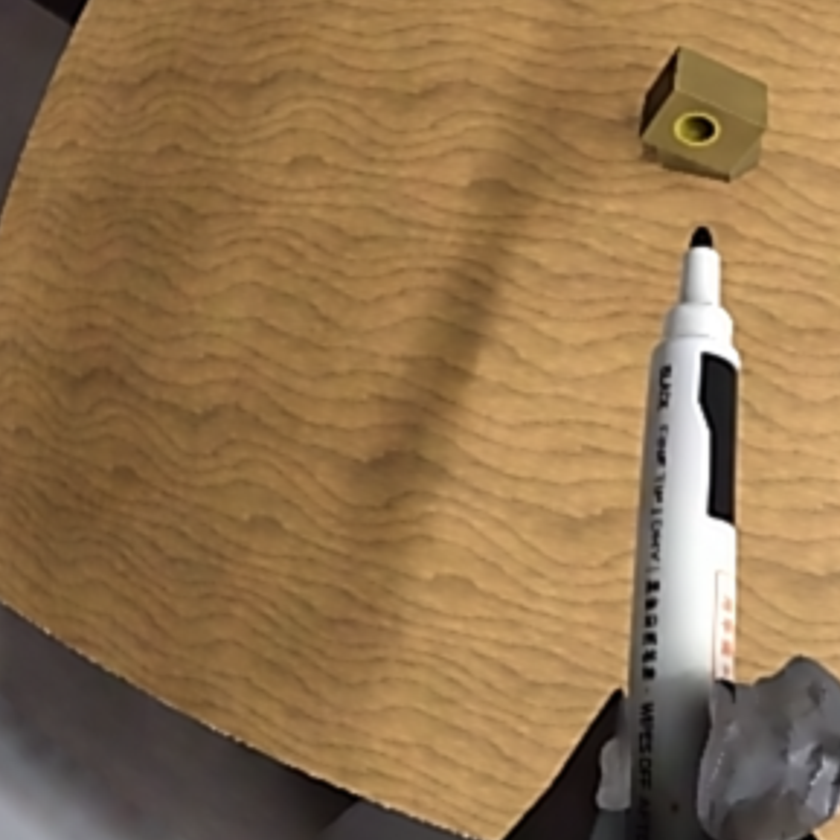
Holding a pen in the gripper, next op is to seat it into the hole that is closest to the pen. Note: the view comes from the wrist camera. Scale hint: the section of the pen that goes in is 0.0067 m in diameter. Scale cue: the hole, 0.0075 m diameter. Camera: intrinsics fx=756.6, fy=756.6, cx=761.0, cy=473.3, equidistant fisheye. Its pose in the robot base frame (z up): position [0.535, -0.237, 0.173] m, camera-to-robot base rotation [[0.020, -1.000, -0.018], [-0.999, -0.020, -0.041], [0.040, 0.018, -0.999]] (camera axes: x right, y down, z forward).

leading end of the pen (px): (702, 227)
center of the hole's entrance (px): (696, 129)
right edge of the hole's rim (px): (715, 130)
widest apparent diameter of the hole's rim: 38 px
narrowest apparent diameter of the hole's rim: 27 px
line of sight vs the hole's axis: 42°
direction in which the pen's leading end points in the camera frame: [0.01, -0.93, 0.37]
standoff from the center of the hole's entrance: 23.1 mm
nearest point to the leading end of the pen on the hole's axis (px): (689, 214)
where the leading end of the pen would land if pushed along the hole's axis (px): (708, 143)
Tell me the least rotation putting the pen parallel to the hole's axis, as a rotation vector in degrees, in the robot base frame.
[0, 0, 0]
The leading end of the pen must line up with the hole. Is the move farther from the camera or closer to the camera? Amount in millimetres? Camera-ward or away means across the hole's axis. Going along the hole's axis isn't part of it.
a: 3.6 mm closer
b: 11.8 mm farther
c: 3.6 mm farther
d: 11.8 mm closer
a
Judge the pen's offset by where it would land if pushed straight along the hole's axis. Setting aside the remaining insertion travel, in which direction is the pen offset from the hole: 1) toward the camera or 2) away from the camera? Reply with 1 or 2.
2
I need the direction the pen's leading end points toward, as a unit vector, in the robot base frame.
[0.92, -0.01, -0.39]
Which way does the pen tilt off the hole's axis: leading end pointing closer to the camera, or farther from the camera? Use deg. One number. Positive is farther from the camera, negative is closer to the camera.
0
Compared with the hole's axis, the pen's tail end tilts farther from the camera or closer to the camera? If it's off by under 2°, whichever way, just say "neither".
neither
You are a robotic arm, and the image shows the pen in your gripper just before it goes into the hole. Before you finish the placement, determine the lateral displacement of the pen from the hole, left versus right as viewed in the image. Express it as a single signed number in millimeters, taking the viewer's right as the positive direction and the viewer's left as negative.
+2.5 mm
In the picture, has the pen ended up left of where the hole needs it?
No
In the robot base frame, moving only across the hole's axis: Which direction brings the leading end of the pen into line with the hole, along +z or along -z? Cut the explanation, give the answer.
+z
